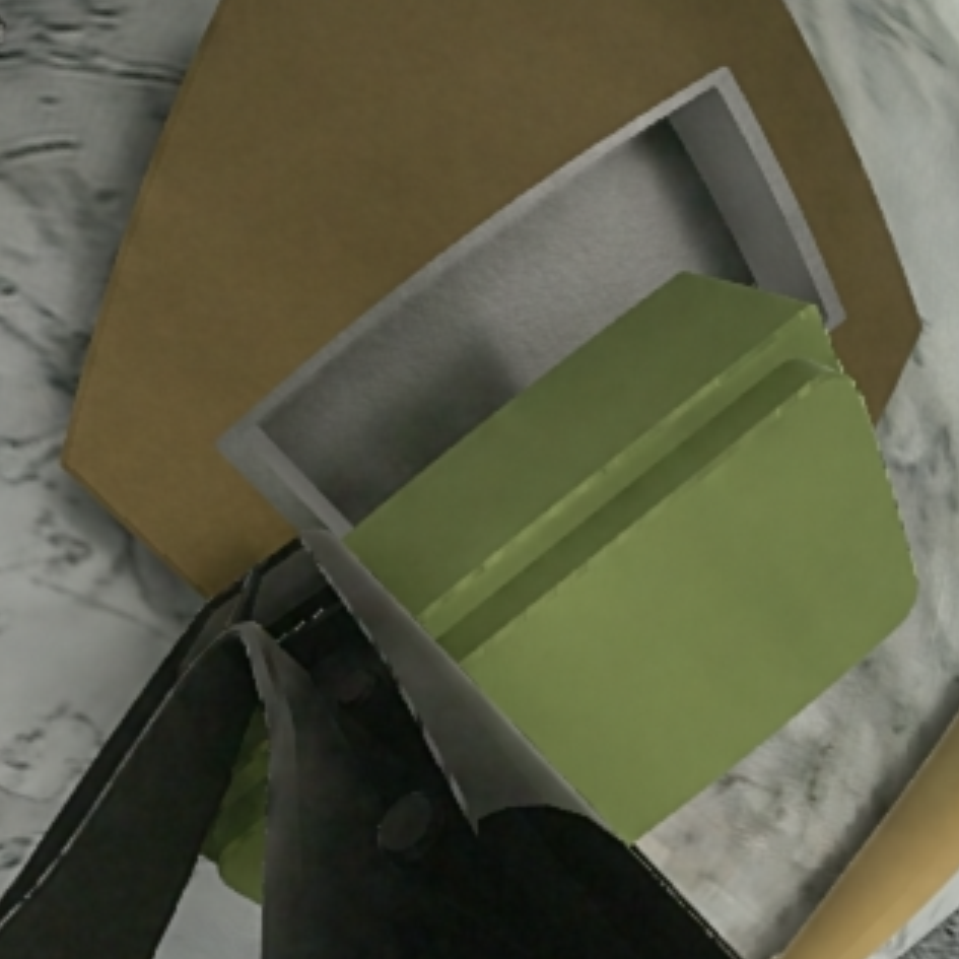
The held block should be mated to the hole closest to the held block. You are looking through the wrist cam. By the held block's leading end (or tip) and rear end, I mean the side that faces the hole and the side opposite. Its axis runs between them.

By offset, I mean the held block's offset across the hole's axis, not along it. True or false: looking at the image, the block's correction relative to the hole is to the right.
True

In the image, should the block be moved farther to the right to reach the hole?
Yes

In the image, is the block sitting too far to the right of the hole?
No

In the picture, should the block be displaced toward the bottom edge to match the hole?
No
